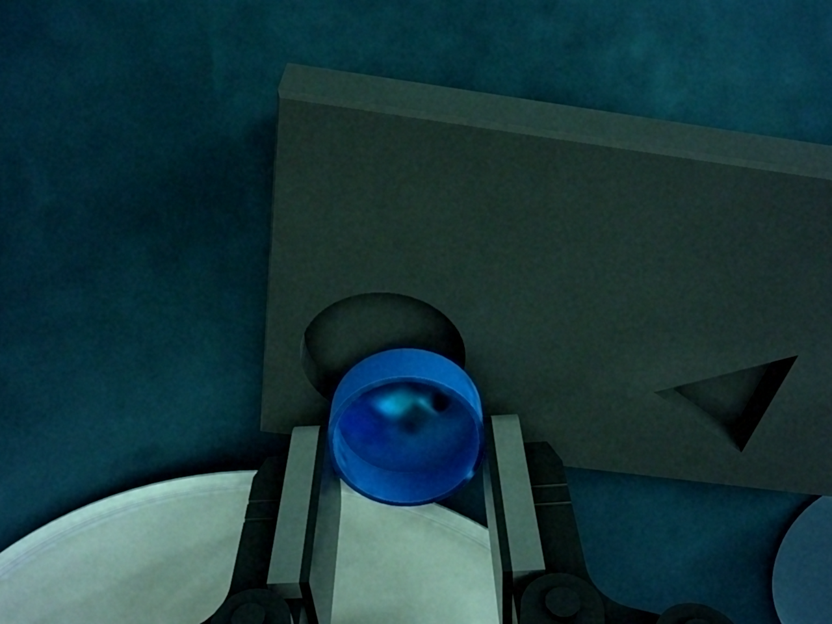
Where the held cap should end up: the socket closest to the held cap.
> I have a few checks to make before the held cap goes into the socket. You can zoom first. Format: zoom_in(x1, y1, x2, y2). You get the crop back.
zoom_in(230, 200, 610, 580)
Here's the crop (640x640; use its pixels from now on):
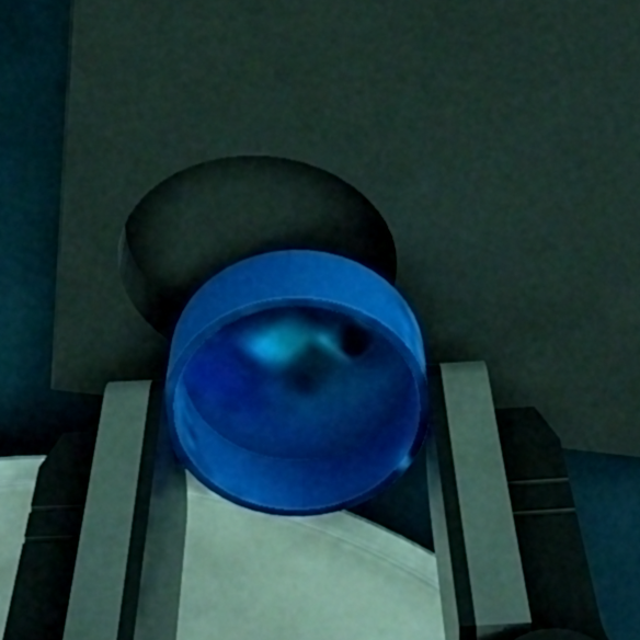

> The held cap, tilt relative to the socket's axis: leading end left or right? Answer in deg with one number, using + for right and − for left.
-0.6

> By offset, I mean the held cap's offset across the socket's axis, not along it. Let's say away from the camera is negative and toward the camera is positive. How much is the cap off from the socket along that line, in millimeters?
-9.7 mm

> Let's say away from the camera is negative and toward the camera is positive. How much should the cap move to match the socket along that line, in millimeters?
+9.7 mm

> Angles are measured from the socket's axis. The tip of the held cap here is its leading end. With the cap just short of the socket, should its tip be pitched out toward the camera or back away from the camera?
Out toward the camera

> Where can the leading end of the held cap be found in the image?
(297, 359)

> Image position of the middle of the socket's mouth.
(257, 267)

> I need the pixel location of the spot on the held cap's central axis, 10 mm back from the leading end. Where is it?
(297, 408)

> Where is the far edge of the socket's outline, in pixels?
(254, 365)

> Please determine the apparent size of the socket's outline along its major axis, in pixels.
279

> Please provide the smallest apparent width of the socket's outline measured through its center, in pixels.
209

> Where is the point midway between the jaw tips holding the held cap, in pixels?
(302, 467)

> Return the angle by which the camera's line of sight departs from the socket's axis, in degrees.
41.3

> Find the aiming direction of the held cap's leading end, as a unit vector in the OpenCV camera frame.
[-0.01, -0.44, 0.90]

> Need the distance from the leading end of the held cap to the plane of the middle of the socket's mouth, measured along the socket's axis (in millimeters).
5.2

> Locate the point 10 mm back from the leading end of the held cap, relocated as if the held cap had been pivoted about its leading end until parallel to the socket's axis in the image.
(295, 421)

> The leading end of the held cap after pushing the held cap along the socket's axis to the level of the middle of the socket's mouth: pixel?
(298, 328)
